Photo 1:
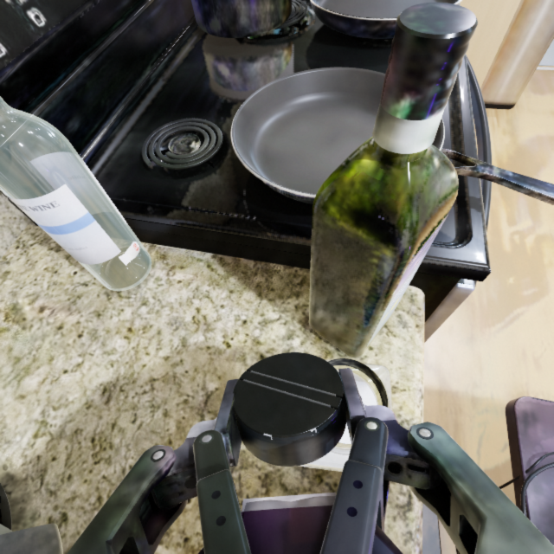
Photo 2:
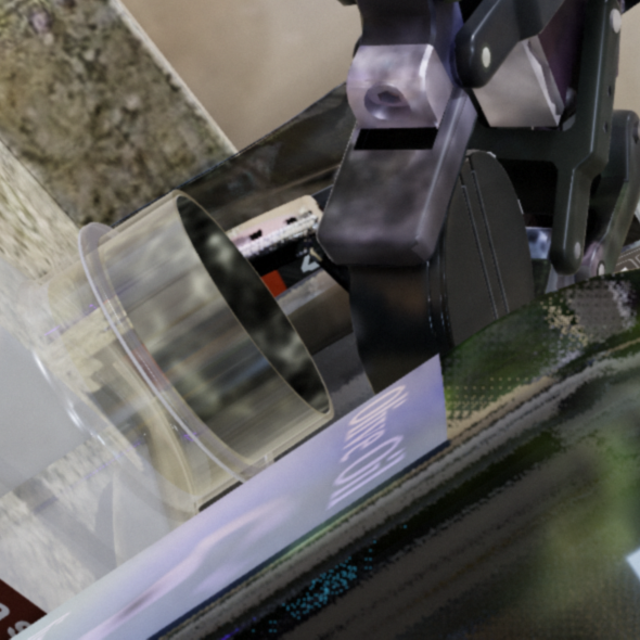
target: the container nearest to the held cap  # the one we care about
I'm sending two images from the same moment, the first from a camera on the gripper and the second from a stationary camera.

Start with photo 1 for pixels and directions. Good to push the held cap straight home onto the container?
No. Swing the held cap's back end 5 degrees right and 34 degrees down in the image, pivoting on its leading end. Move the held cap 31.8 mm right and 12.4 mm up in the image. Then guide it straight on.
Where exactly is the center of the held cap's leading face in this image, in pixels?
[291, 416]
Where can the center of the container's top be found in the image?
[346, 398]
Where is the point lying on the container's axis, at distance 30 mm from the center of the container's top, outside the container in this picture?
[352, 387]
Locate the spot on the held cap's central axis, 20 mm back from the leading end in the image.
[287, 387]
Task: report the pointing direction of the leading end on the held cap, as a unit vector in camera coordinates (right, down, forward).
[0.14, 0.90, 0.41]
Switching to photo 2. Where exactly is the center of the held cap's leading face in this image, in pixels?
[404, 291]
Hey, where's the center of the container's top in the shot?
[255, 304]
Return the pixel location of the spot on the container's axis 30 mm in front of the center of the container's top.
[390, 214]
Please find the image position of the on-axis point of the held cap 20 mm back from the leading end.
[495, 285]
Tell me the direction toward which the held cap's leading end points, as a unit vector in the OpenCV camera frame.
[-0.95, 0.07, 0.29]
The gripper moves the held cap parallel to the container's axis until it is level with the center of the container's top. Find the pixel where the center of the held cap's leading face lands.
[316, 350]
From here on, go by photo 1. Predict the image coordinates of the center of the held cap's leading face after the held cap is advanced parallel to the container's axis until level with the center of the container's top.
[293, 421]
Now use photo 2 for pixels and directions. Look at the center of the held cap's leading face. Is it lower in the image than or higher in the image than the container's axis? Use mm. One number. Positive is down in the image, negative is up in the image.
+14.1
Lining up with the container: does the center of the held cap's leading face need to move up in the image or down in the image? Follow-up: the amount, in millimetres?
Up, 14.1 mm
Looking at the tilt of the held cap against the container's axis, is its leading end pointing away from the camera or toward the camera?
Away
